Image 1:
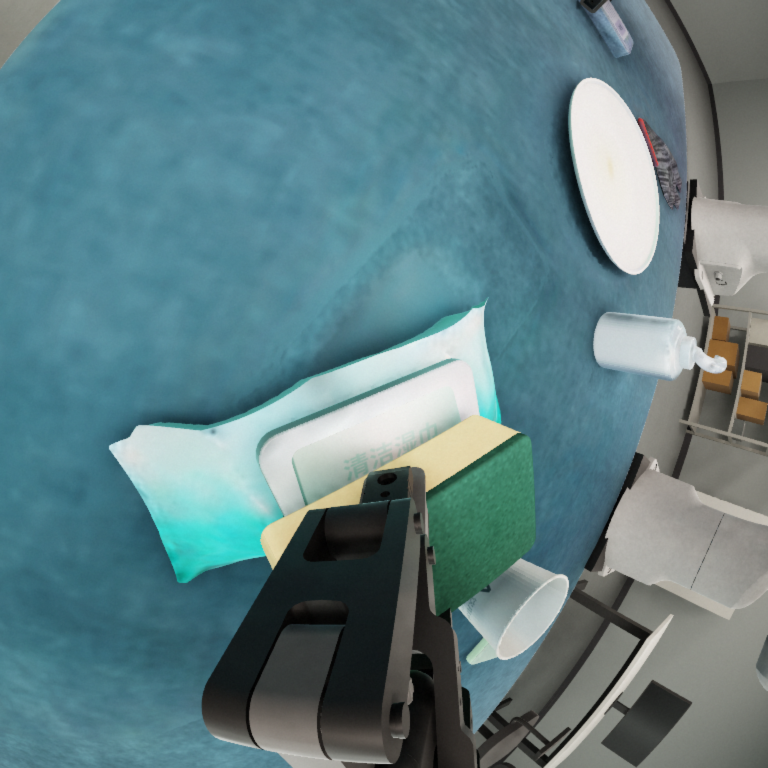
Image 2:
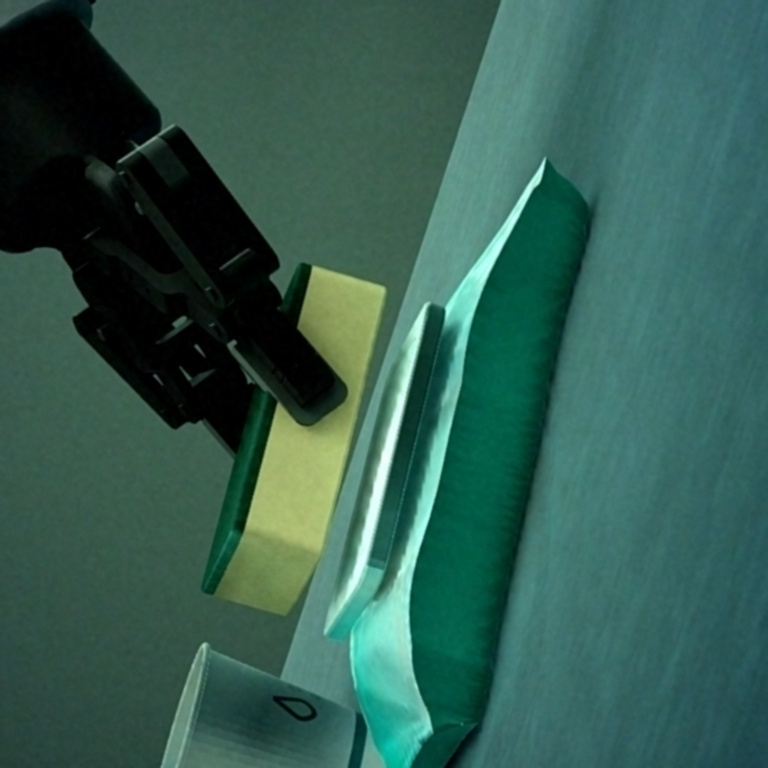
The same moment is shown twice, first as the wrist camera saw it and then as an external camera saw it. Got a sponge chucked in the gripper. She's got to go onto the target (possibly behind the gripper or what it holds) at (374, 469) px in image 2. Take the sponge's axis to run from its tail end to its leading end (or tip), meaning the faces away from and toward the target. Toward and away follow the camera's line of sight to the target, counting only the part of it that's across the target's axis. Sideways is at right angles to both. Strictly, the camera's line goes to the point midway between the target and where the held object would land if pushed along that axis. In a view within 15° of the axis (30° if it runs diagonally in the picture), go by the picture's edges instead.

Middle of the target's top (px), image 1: [394, 466]
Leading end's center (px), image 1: [396, 527]
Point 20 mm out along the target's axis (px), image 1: [421, 485]
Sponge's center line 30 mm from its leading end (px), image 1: [439, 564]
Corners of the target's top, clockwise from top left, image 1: [252, 446], [472, 352], [488, 475], [312, 578]
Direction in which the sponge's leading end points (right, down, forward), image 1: [-0.50, -0.19, 0.84]
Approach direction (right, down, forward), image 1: [-0.51, -0.19, 0.84]
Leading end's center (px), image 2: [338, 452]
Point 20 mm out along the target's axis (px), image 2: [317, 453]
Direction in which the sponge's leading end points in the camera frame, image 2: [0.95, 0.28, 0.11]
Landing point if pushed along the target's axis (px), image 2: [368, 461]
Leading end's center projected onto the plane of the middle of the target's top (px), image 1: [383, 515]
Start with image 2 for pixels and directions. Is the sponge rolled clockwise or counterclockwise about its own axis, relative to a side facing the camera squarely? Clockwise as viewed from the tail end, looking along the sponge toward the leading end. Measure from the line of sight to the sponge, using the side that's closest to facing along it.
Counterclockwise
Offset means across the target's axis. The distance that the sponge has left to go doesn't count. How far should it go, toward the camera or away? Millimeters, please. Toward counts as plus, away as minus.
+24 mm
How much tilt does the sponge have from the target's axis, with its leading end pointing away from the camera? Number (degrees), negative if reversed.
0
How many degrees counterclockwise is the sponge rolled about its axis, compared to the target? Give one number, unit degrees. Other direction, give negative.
2
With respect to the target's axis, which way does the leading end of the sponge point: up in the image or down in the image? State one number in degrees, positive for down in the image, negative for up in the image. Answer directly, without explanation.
0
